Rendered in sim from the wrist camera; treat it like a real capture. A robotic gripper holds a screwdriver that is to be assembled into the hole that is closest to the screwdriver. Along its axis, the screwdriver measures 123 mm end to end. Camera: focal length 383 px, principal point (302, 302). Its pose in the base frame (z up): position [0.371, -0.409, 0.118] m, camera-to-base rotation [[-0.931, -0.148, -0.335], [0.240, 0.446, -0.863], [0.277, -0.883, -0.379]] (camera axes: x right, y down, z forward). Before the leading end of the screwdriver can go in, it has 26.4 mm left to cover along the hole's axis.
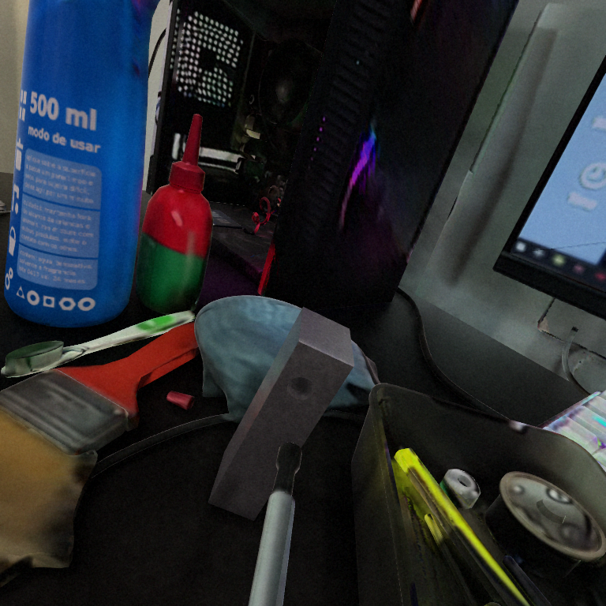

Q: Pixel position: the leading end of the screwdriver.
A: (290, 449)

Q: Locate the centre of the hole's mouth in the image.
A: (300, 388)

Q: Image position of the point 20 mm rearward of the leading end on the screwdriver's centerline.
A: (278, 525)

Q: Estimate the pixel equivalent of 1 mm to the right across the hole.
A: 3.1

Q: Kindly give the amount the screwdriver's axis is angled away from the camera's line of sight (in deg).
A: 49

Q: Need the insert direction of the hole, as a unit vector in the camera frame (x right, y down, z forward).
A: [0.05, -0.38, 0.92]

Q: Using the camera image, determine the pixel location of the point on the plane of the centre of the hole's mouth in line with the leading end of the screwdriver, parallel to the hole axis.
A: (297, 388)

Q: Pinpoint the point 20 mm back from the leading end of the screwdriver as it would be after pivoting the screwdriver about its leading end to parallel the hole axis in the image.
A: (282, 520)

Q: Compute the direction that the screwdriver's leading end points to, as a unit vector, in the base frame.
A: [-0.32, -0.94, 0.09]

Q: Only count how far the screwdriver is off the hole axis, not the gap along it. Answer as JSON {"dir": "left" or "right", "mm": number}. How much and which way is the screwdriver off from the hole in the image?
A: {"dir": "left", "mm": 1}

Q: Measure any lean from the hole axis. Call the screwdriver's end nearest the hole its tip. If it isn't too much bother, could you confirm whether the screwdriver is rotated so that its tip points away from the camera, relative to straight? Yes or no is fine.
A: No

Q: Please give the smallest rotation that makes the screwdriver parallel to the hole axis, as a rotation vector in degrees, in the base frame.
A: [5, -2, 1]

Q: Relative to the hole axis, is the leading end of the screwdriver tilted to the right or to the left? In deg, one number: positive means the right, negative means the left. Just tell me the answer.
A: 2

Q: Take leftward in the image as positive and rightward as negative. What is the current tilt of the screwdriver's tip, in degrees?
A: -2°

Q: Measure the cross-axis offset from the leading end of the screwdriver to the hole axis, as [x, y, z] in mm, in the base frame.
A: [-1.0, 0.3, 0.2]
